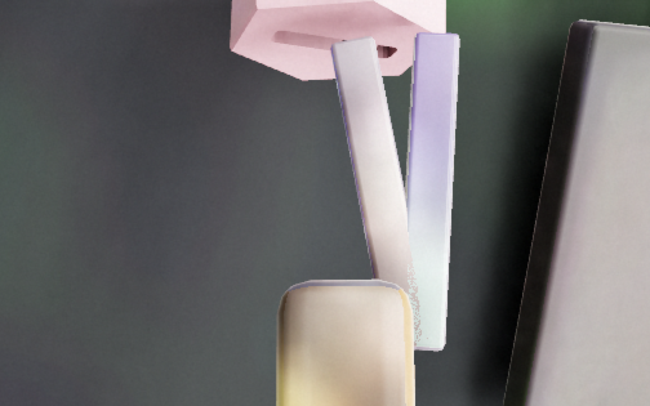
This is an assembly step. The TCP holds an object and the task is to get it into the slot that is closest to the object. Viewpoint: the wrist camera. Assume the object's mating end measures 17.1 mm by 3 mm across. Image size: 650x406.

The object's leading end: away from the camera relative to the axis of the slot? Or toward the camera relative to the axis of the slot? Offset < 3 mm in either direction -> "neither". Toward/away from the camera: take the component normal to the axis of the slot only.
toward
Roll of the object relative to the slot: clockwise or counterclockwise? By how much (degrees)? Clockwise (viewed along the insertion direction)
21° counterclockwise
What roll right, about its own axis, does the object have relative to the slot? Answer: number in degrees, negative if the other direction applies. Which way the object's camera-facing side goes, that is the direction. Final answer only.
-21
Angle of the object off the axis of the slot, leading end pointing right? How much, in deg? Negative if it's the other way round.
-1
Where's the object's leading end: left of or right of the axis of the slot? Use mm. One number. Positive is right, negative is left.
8
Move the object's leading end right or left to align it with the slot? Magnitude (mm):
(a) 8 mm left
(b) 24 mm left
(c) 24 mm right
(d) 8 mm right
a
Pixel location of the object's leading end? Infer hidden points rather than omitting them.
(394, 35)
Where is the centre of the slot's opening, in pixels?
(334, 44)
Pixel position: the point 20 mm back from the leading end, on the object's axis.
(396, 179)
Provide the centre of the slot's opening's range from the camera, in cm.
14.1 cm
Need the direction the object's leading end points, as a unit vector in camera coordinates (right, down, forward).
[0.01, -0.98, 0.18]
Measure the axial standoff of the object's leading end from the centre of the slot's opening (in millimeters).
3
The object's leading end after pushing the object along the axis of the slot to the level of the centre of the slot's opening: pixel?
(395, 13)
